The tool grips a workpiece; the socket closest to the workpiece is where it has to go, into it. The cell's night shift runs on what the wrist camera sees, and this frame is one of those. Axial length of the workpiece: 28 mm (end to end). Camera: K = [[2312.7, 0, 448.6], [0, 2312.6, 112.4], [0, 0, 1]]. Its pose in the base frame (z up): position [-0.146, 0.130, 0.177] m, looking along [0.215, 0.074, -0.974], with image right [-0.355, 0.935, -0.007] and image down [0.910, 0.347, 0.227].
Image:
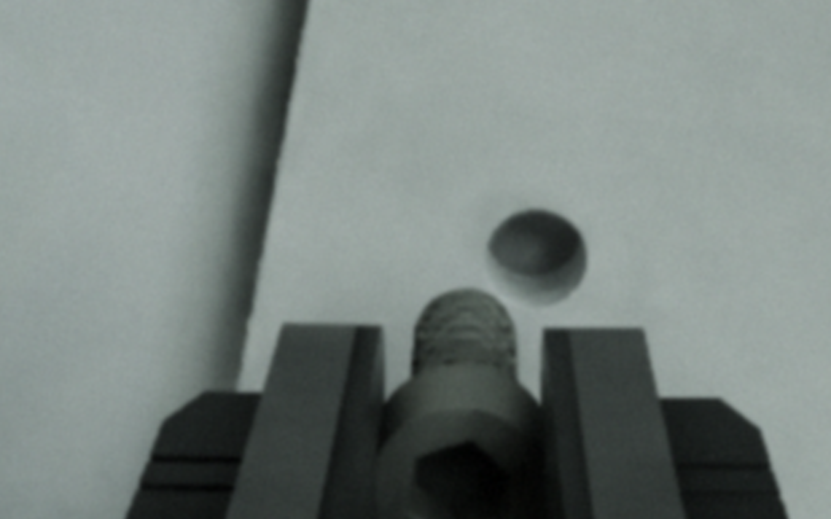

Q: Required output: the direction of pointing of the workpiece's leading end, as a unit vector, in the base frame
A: [-0.05, -0.01, -1.00]
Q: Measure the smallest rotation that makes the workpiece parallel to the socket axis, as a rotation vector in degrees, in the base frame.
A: [0, -3, 0]
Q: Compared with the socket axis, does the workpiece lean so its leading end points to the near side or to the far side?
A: near side
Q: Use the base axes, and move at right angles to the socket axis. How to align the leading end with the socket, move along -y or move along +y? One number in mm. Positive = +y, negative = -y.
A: 5.7
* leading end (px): (465, 336)
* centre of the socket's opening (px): (535, 259)
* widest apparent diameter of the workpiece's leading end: 104 px
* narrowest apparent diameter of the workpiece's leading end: 95 px
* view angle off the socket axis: 16.8°
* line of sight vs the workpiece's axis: 21.7°
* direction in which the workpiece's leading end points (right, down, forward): [0.02, -0.28, 0.96]
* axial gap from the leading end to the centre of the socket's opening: 21.3 mm
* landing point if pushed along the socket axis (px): (465, 257)
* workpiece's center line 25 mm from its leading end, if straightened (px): (465, 457)
